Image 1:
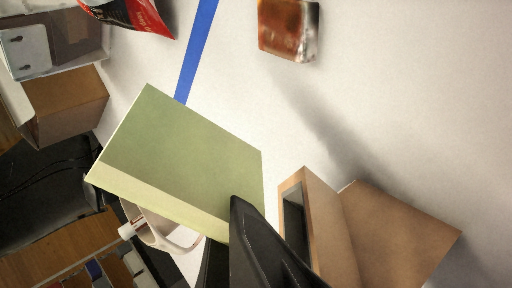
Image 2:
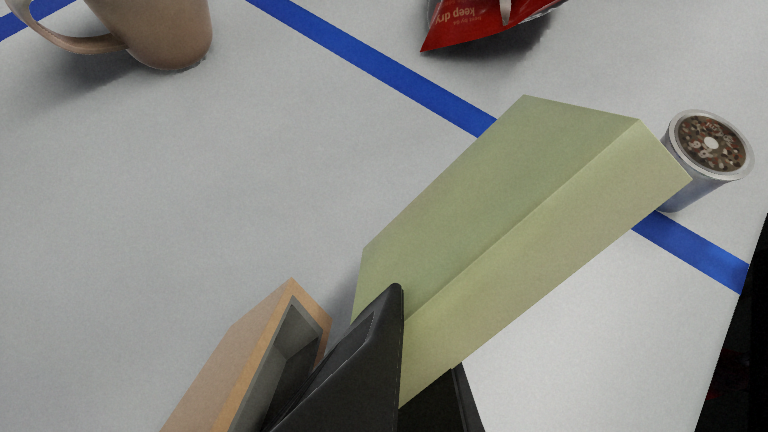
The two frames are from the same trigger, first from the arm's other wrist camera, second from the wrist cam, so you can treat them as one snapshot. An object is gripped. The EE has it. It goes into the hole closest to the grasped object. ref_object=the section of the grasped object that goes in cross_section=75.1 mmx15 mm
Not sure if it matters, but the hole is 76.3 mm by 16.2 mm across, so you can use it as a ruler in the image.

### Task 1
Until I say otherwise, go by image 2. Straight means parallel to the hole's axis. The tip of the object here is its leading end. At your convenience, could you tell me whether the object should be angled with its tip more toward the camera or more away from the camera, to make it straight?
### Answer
Toward
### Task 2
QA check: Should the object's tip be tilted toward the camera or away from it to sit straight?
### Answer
The tip should be tilted 4° toward the camera.
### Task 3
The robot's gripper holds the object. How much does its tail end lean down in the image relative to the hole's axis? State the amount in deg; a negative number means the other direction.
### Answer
-3
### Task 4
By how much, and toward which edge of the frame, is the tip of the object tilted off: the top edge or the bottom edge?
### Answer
3° toward the bottom edge
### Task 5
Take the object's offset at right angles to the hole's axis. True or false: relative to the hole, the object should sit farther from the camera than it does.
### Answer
False
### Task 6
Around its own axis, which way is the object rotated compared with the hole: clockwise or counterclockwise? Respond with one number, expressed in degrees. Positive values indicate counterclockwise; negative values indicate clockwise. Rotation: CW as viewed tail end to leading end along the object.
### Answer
2
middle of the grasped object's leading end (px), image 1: (255, 195)
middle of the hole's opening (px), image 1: (295, 235)
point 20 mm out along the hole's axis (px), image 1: (270, 216)
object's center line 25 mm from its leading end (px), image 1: (217, 173)
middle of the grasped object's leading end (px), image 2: (371, 313)
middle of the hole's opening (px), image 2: (282, 380)
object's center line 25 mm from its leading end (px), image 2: (433, 260)
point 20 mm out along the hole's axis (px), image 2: (332, 343)
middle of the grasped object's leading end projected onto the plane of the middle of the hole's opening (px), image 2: (290, 374)
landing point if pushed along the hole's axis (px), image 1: (297, 226)
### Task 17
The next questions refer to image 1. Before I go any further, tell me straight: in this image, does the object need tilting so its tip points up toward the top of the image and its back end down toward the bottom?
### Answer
No
